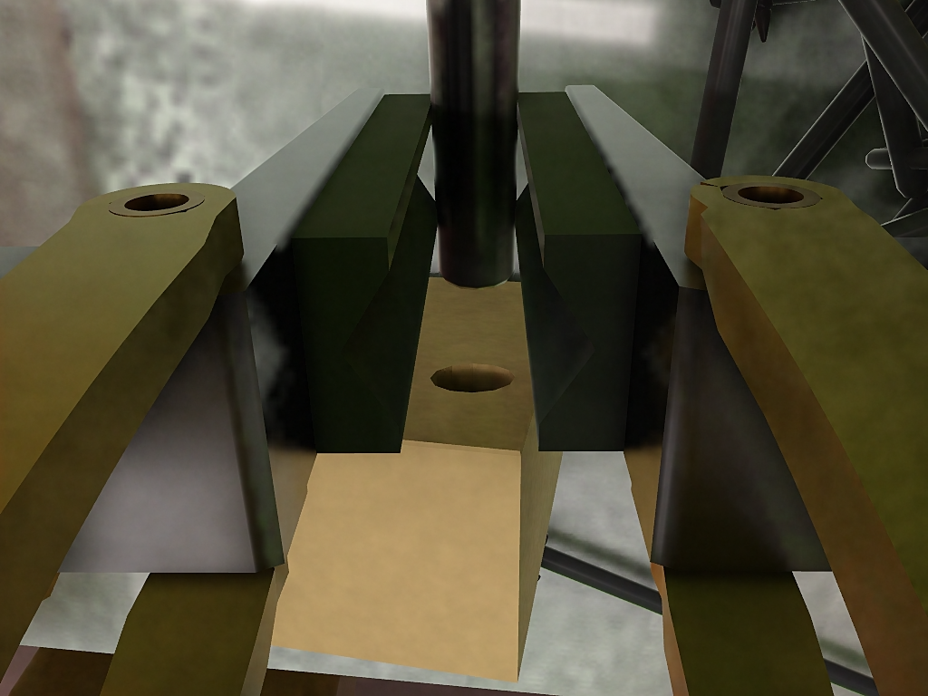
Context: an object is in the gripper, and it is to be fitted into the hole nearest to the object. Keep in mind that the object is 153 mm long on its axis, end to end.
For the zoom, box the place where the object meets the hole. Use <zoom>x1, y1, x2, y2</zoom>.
<zoom>310, 50, 750, 490</zoom>
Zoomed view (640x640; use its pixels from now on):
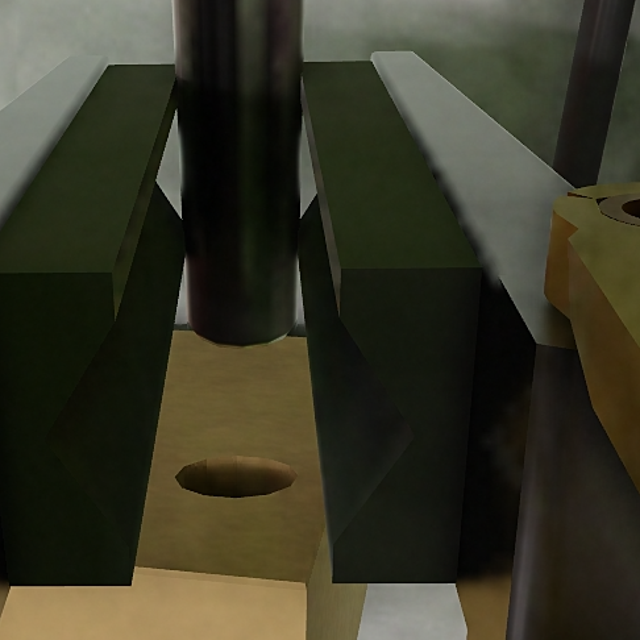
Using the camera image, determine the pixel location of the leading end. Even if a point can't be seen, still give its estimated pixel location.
[242, 329]
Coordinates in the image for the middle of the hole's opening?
[236, 476]
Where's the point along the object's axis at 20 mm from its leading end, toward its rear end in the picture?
[240, 169]
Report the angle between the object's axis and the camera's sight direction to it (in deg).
56.3
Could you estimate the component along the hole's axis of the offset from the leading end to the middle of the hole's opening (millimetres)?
17.9
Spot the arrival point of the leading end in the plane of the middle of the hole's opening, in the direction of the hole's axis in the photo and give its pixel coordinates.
[243, 469]
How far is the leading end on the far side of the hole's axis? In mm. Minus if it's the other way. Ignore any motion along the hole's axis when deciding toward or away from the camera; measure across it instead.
+1.7
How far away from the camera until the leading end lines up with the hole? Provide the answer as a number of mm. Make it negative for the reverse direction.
-1.7
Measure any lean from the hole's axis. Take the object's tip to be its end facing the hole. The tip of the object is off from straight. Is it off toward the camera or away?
away
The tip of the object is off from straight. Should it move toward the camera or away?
toward
